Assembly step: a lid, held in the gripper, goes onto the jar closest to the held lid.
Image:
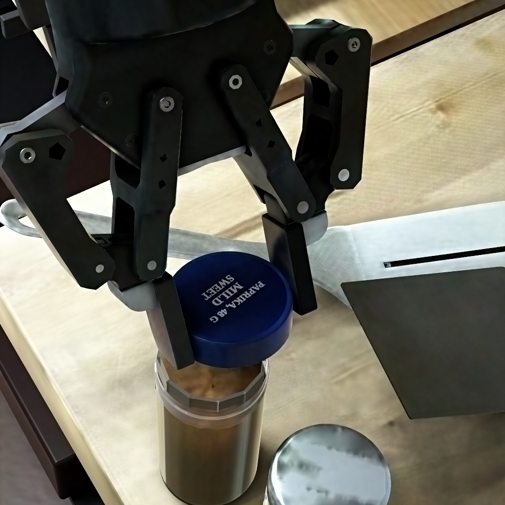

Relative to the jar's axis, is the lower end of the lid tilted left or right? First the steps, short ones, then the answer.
Lower end at (229, 318)
10 mm back along its center line: (229, 301)
If it were straight, that would be at (230, 304)
The difference has a component of 1.2 px left
At about 2.66 px/mm, that's 1.2 / 2.66 = 0.5 mm
Its top leans asin(0.5 / 10) = 3° that way, so its lower end points right
Final answer: right

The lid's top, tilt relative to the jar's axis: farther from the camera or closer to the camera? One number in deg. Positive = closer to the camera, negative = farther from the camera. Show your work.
Lower end at (229, 318)
10 mm back along its center line: (229, 301)
If it were straight, that would be at (230, 304)
The difference has a component of 3.6 px farther from the camera
At about 2.25 px/mm, that's 3.6 / 2.25 = 1.6 mm
Its top leans asin(1.6 / 10) = 9° that way, so its lower end points closer to the camera
Final answer: -9

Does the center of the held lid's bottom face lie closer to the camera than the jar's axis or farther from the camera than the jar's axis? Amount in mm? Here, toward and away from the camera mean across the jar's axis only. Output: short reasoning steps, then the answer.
Lower end at (229, 318), jar at (212, 352)
Gap along the axis ≈ 6.9 mm
Pushed straight on, it lands at (228, 328)
Its miss has a component of 25.6 px farther from the camera
Scale that way ≈ 2.25 px/mm
Offset = 25.6 / 2.25 = 11.4 mm
Final answer: farther, 11.4 mm
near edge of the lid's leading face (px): (225, 368)
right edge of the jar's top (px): (267, 356)
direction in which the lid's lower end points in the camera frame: [-0.02, 0.70, 0.72]
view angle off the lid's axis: 41 degrees
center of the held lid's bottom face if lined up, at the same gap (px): (213, 343)
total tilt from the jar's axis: 9 degrees
